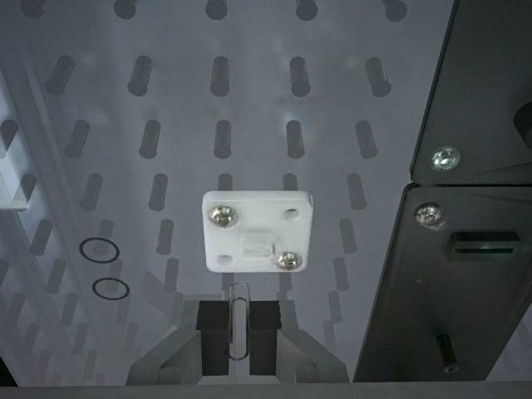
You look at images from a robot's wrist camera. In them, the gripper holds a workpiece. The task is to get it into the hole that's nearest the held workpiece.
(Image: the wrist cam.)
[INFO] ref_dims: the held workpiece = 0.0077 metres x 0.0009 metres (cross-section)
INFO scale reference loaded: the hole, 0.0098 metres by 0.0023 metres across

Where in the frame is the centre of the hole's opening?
[258, 251]

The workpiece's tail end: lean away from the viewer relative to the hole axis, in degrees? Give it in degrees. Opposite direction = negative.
-9

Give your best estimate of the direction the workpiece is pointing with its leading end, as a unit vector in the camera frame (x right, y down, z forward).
[-0.04, -0.56, 0.82]

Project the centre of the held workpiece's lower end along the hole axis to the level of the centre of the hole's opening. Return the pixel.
[240, 254]

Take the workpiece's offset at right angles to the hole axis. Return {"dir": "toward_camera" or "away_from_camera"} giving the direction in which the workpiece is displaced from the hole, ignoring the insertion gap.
{"dir": "away_from_camera"}

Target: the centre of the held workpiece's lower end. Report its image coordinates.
[239, 282]

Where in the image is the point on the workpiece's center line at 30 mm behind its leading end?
[239, 348]

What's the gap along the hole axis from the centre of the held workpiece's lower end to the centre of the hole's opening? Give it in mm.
13 mm

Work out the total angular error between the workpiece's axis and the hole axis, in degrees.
9 degrees
